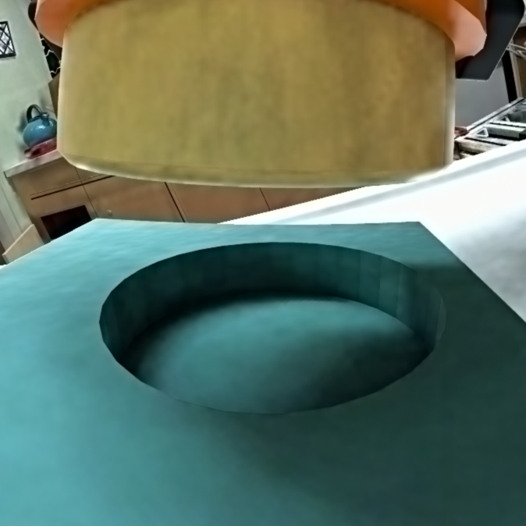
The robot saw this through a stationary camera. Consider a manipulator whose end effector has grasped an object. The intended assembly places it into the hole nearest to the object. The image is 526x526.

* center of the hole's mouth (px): (271, 295)
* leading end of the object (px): (255, 161)
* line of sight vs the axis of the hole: 63°
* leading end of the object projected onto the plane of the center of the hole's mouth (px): (260, 306)

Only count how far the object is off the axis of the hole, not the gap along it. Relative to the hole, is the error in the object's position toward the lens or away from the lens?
Toward the lens

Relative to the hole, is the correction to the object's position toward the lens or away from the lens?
Away from the lens

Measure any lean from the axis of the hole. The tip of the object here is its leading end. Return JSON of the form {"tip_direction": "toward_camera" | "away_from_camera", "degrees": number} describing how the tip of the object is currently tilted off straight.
{"tip_direction": "toward_camera", "degrees": 2}

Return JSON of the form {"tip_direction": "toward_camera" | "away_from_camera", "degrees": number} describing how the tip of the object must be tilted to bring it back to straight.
{"tip_direction": "away_from_camera", "degrees": 2}

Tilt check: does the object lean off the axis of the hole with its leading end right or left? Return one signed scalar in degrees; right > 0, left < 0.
-3

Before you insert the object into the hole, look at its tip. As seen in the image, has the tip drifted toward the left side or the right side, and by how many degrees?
The left side, 3 degrees
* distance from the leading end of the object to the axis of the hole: 5.1 mm
